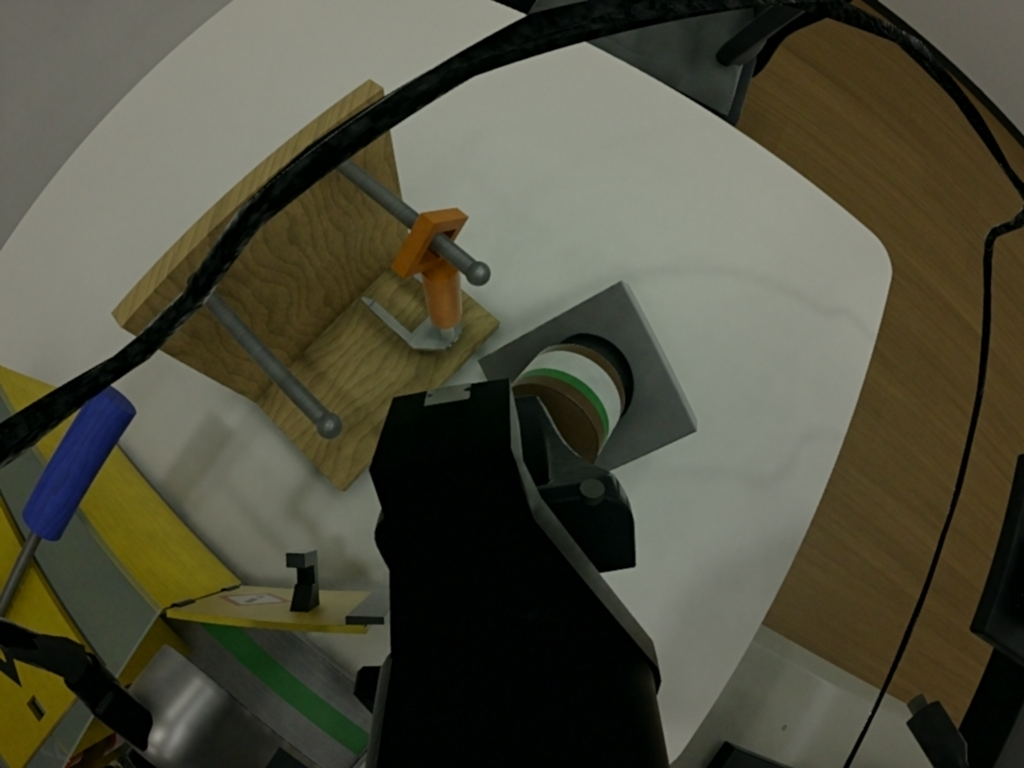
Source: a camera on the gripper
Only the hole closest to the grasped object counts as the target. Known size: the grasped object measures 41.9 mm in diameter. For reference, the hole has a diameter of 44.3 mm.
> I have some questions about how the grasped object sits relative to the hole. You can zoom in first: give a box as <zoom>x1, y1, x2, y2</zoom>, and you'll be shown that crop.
<zoom>480, 320, 660, 500</zoom>
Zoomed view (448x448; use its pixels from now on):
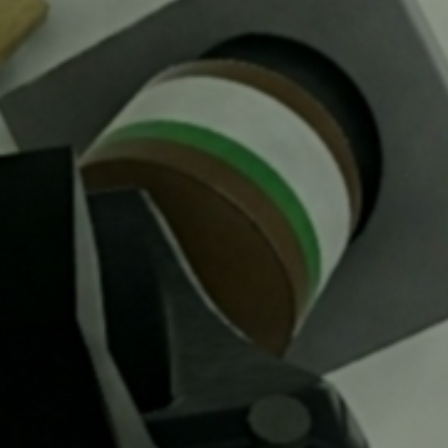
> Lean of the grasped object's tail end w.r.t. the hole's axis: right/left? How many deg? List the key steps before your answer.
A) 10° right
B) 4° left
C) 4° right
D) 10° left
Leading end at x=243, y=167
20 mm back along its center line: x=195, y=235
If it were straight, that would be at x=214, y=183
The difference has a component of 22.2 px left
At about 6.38 px/mm, that's 22.2 / 6.38 = 3.5 mm
Its tail end leans asin(3.5 / 20) = 10° that way, so its leading end points right
So: D
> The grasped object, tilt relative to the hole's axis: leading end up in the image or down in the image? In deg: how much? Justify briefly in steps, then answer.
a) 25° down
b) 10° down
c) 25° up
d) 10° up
Leading end at x=243, y=167
20 mm back along its center line: x=195, y=235
If it were straight, that would be at x=214, y=183
The difference has a component of 54.9 px down in the image
At about 6.5 px/mm, that's 54.9 / 6.5 = 8.4 mm
Its tail end leans asin(8.4 / 20) = 25° that way, so its leading end points up in the image
So: c
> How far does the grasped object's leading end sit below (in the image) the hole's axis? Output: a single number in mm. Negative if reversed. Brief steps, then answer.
Leading end at x=243, y=167, hole at x=255, y=161
Gap along the axis ≈ 10.9 mm
Pushed straight in, it lands at x=257, y=159
Its miss has a component of 1.6 px up in the image
Scale that way ≈ 5.74 px/mm
Offset = 1.6 / 5.74 = 0.3 mm
So: -0.3
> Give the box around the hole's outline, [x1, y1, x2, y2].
[133, 32, 382, 286]
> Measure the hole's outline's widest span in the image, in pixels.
256 px
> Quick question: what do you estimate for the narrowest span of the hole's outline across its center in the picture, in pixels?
246 px
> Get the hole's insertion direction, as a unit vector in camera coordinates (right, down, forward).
[0.34, -0.12, 0.93]
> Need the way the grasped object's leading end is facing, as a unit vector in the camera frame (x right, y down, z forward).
[0.46, -0.52, 0.72]
